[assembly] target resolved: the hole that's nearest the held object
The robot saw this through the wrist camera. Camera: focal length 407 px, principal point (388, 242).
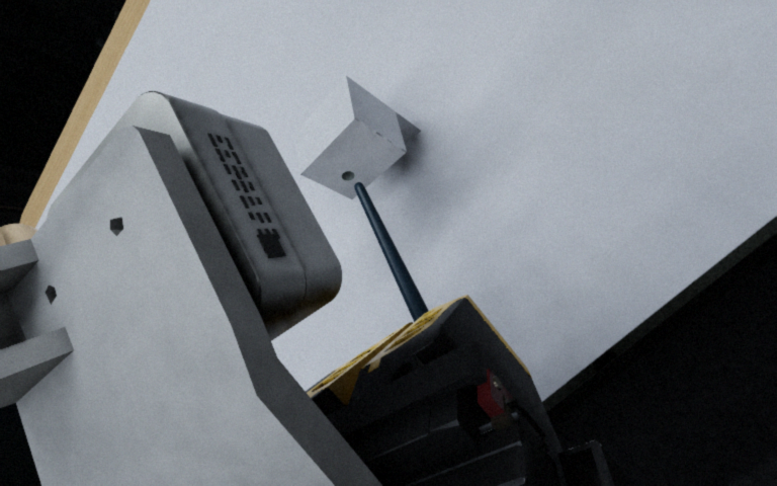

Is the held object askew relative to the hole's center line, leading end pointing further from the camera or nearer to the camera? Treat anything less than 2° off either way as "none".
nearer
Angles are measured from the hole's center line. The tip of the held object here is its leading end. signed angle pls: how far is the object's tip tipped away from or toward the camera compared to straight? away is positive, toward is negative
-12.0°
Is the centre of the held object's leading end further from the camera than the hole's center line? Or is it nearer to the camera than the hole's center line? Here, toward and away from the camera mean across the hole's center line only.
nearer
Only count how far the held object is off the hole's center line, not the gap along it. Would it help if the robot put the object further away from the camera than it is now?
Yes
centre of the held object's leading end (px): (357, 183)
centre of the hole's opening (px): (348, 176)
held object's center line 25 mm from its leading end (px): (379, 228)
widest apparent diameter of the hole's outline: 13 px
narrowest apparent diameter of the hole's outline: 9 px
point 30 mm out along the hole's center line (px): (356, 224)
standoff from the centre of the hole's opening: 9.2 mm
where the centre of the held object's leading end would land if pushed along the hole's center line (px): (354, 169)
